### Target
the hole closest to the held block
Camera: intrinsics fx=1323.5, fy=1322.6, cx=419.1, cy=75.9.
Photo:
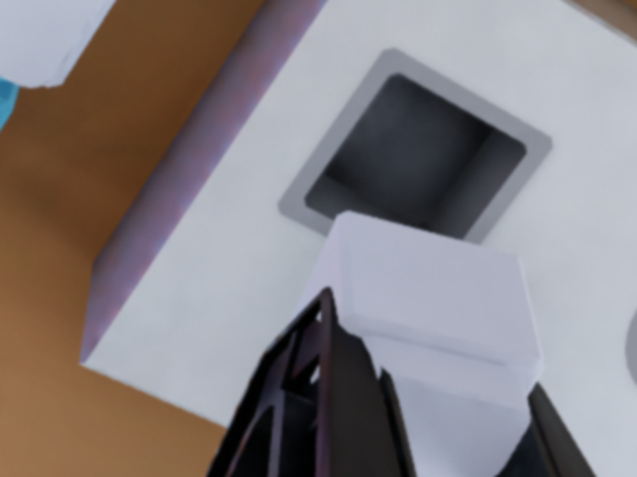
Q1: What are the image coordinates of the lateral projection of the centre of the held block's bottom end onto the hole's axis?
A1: [462, 317]

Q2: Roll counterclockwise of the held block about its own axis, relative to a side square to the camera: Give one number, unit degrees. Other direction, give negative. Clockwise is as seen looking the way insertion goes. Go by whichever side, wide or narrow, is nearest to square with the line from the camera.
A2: -26

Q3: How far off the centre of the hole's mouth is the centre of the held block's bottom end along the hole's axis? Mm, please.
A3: 32.2 mm

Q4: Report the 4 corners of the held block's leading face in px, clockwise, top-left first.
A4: [340, 206], [524, 255], [449, 391], [275, 351]

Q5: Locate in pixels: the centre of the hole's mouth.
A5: [416, 175]

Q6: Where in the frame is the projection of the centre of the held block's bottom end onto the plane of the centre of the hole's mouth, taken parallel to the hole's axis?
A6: [362, 162]

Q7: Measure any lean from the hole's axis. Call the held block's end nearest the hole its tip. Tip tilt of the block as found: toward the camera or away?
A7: As found, the tip is tilted 7° toward the camera.

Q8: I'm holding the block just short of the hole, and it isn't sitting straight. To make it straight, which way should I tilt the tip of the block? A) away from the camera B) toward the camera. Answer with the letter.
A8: A

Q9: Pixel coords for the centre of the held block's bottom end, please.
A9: [397, 303]

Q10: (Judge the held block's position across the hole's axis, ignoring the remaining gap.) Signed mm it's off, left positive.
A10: 6.1 mm

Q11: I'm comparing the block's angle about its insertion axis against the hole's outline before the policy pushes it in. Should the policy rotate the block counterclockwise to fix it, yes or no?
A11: No.

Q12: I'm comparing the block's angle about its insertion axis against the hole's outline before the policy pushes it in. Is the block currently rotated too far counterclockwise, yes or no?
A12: Yes.

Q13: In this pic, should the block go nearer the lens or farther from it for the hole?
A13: Farther

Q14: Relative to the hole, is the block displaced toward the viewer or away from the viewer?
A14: Toward the viewer

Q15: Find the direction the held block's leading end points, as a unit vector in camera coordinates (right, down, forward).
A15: [-0.08, -0.52, 0.85]
